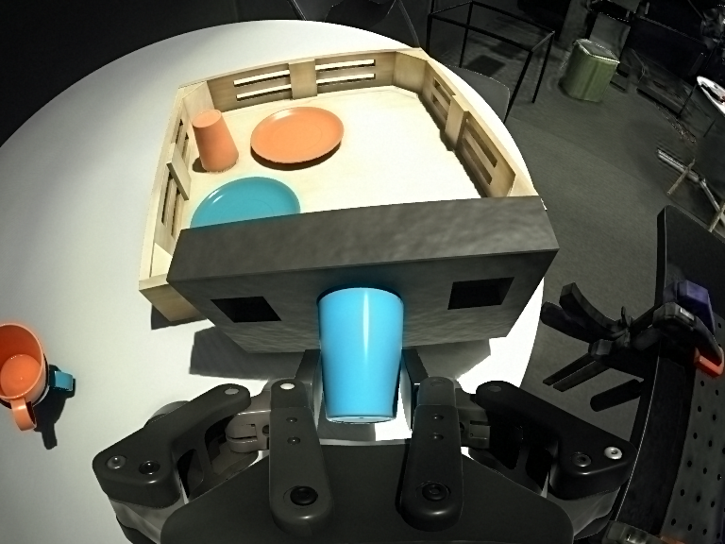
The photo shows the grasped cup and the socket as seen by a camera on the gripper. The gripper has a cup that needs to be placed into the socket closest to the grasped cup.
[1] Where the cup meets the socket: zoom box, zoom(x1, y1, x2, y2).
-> zoom(250, 260, 460, 470)
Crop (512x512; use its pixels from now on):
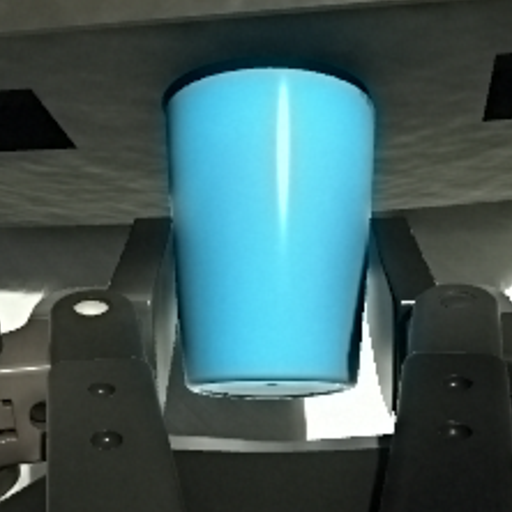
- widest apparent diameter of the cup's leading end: 208 px
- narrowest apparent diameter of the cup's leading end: 88 px

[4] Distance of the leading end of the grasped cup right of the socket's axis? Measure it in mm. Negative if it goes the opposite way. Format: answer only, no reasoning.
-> 0.7

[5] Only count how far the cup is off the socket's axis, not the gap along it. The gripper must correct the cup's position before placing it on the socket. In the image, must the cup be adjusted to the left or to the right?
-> To the left
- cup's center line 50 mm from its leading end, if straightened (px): (274, 369)
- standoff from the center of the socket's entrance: 2.9 mm
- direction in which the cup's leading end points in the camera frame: [-0.01, -0.86, 0.51]

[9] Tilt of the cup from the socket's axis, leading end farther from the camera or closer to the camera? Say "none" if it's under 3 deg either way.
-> none
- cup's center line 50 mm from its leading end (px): (271, 370)
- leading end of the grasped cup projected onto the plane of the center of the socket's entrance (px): (269, 102)
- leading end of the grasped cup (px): (270, 115)
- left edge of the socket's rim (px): (162, 108)

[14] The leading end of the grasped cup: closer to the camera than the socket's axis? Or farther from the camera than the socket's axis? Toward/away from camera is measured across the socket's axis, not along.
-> closer
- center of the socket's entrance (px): (266, 107)
